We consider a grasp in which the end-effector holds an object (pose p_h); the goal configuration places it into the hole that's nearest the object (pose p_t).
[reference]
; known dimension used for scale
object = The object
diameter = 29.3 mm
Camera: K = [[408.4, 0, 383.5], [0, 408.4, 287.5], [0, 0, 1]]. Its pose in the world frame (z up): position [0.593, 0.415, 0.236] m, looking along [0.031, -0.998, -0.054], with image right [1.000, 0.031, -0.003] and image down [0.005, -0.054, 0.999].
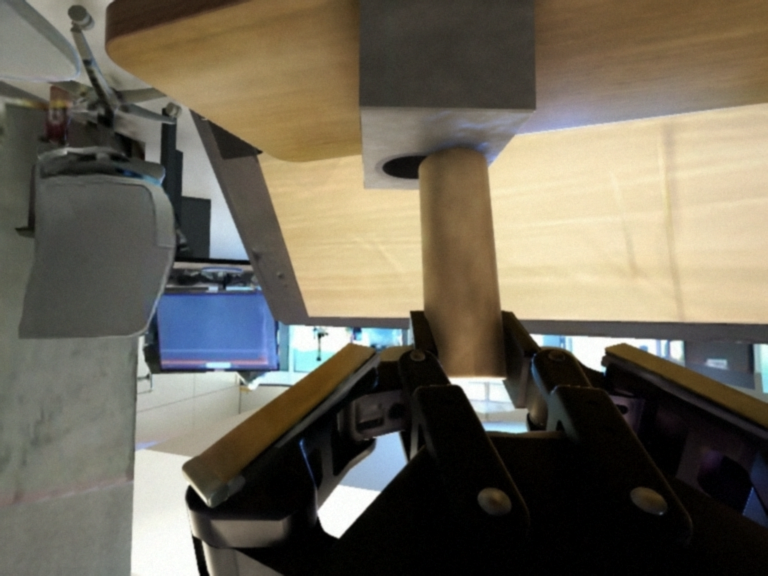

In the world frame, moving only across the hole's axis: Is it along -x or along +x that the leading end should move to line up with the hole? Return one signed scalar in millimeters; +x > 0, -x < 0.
-14.7
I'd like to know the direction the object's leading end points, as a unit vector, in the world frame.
[-0.01, -0.23, -0.97]
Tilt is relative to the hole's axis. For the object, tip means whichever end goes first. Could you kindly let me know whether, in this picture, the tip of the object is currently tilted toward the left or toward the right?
The tip is tilted toward the left.
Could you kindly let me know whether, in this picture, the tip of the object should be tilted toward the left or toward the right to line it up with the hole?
The tip should be tilted toward the right.
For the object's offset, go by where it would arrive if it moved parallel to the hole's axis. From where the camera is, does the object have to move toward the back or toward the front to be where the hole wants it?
back
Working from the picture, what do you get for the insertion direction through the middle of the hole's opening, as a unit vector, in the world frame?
[0.00, 0.00, -1.00]
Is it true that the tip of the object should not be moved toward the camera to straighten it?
No
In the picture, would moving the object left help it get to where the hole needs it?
Yes
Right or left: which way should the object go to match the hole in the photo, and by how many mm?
Left, 16.2 mm
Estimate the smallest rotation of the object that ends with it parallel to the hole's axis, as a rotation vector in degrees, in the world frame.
[13, 0, 0]
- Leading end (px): [452, 167]
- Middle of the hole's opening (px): [415, 168]
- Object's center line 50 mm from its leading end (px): [459, 277]
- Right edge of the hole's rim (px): [449, 166]
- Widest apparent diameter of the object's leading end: 69 px
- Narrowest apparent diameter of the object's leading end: 37 px
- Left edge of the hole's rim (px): [382, 169]
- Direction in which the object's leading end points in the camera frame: [-0.01, -0.96, 0.28]
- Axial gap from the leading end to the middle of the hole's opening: 3.3 mm
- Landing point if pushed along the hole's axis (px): [452, 159]
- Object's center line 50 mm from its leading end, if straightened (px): [453, 282]
